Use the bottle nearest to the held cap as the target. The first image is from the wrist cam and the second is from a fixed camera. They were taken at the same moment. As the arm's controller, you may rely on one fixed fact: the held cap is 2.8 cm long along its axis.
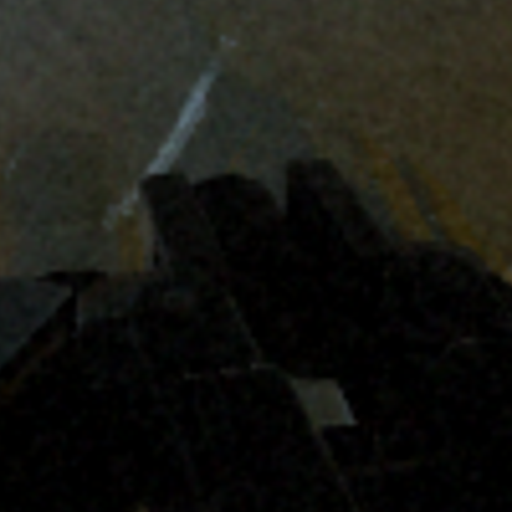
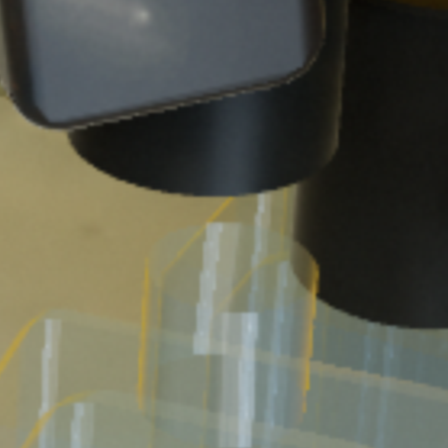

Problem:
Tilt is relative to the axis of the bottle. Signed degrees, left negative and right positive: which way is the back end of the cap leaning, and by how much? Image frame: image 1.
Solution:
+2°
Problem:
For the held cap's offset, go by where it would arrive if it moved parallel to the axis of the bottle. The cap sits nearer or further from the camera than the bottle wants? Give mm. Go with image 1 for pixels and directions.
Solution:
Nearer, 3 mm.
